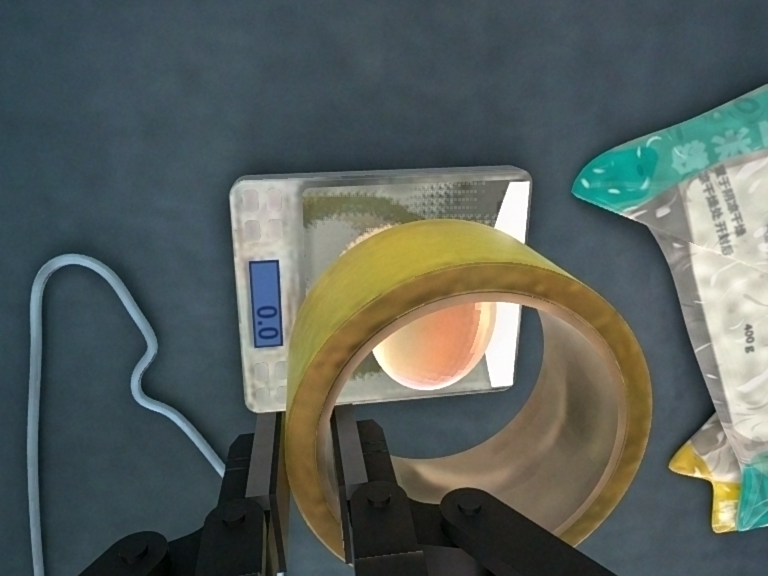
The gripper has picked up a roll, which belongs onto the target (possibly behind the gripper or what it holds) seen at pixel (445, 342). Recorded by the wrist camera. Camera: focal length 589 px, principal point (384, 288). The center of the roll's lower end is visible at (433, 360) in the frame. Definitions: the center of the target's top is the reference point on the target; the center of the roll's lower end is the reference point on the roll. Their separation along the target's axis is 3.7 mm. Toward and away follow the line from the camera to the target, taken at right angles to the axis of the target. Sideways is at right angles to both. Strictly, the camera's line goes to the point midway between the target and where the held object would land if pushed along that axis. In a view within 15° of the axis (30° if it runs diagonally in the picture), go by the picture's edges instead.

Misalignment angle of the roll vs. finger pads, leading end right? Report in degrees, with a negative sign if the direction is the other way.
0
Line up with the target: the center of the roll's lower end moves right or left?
Right
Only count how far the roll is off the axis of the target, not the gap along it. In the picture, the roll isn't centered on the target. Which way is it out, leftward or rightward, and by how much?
Leftward, 6.7 mm
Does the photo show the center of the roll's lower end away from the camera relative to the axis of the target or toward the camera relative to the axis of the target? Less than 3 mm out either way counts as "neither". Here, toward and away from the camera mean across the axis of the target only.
neither
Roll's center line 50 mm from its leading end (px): (473, 438)
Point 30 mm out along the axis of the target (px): (469, 381)
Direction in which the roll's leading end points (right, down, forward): [-0.14, -0.31, 0.94]
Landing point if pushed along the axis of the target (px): (431, 356)
